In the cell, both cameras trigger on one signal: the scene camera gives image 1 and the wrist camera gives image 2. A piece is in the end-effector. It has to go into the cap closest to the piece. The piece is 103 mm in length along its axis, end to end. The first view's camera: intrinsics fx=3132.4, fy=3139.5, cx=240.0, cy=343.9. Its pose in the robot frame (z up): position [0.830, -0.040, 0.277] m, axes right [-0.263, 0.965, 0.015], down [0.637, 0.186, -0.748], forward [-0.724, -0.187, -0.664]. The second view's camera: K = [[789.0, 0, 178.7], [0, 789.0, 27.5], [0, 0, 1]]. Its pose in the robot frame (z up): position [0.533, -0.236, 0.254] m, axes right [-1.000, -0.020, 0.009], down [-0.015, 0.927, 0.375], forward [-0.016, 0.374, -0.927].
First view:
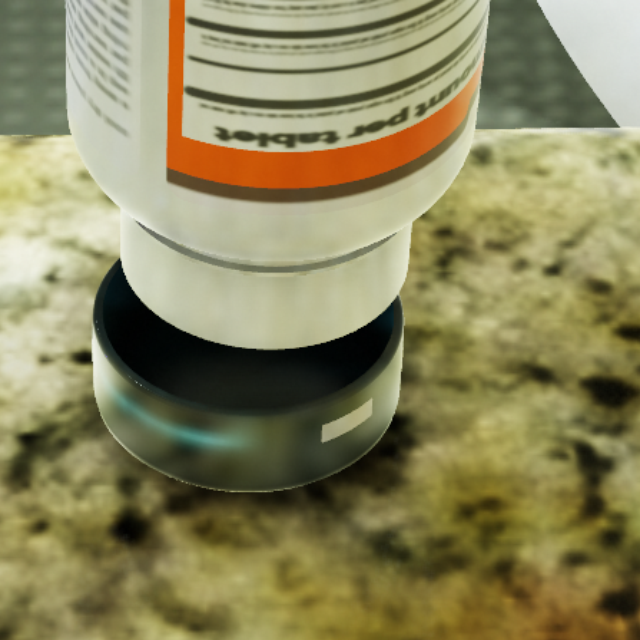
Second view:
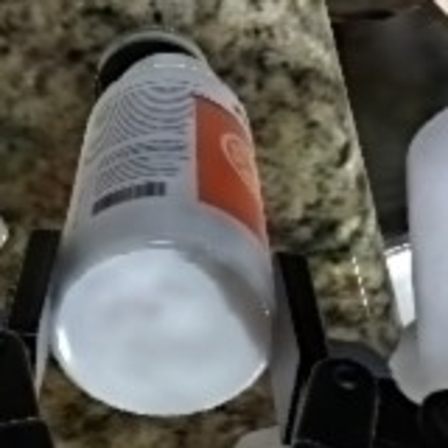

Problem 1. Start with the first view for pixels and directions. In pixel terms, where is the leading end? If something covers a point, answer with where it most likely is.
(264, 251)
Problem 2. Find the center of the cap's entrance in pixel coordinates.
(248, 310)
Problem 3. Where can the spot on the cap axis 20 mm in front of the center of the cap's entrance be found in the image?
(251, 187)
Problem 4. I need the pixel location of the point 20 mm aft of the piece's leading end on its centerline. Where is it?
(270, 128)
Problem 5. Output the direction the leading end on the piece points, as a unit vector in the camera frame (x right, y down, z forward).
[-0.03, 0.74, 0.68]
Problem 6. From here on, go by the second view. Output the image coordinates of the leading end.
(169, 102)
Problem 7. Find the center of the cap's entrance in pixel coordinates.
(152, 94)
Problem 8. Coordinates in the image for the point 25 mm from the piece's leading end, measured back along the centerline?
(168, 142)
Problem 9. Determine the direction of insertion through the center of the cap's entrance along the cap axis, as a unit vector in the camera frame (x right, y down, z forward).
[-0.01, -0.37, 0.93]
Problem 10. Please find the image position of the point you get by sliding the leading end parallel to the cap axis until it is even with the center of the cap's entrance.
(169, 95)
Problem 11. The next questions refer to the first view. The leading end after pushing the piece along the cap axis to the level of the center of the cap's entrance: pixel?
(263, 283)
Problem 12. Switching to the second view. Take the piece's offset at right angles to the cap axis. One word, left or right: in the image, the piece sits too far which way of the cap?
right
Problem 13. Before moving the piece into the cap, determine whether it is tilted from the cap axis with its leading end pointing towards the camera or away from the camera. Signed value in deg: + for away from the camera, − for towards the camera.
-1
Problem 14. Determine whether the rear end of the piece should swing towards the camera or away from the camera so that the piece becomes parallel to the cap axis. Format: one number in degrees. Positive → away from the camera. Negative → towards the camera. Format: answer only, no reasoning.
-1
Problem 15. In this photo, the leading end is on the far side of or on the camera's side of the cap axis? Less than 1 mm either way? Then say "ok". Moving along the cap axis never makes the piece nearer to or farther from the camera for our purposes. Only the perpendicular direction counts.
ok
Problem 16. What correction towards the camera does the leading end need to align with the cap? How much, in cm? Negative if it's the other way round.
0.04
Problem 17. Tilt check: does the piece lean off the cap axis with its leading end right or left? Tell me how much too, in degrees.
1° right
